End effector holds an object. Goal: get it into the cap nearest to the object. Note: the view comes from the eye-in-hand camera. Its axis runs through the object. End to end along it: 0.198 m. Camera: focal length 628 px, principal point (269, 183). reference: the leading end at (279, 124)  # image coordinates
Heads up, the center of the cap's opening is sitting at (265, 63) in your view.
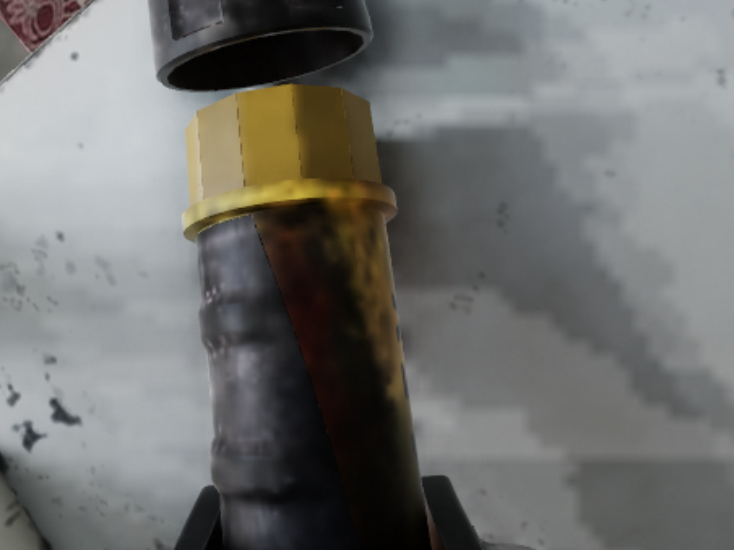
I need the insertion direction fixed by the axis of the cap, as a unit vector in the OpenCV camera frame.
[-0.20, -0.98, 0.04]
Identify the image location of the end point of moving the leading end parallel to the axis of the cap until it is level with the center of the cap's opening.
(267, 68)
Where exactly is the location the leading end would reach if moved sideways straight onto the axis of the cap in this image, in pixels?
(277, 122)
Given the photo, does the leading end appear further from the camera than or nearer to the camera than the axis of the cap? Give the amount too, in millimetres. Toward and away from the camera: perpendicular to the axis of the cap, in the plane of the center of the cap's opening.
further, 5.6 mm
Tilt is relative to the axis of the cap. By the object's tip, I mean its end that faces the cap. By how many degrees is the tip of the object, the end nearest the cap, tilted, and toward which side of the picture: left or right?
5° to the right
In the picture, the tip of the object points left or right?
right
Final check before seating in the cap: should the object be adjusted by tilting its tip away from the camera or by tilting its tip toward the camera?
It should be adjusted by tilting its tip 14° toward the camera.
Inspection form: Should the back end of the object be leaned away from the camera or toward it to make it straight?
The back end should be leaned 14° away from the camera.
